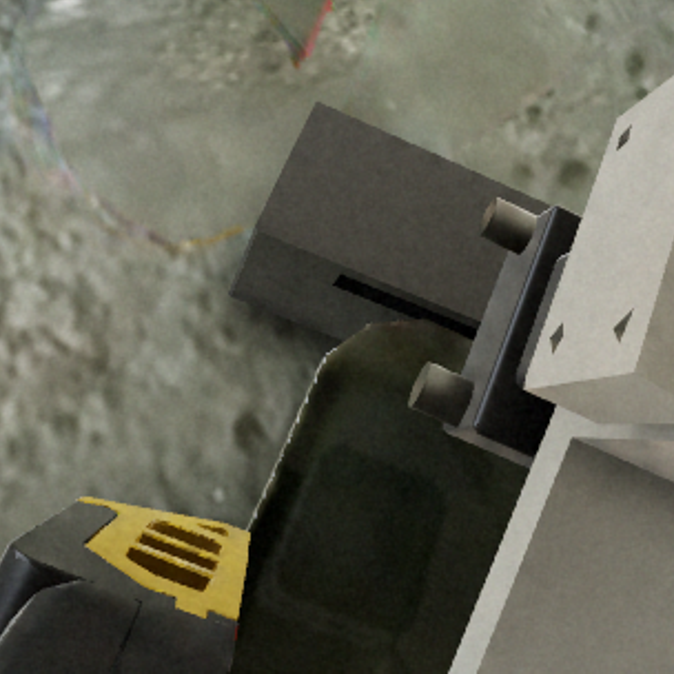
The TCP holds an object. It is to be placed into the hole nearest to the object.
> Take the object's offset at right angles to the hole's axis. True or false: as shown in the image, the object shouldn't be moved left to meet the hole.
False

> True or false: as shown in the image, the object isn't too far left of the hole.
True
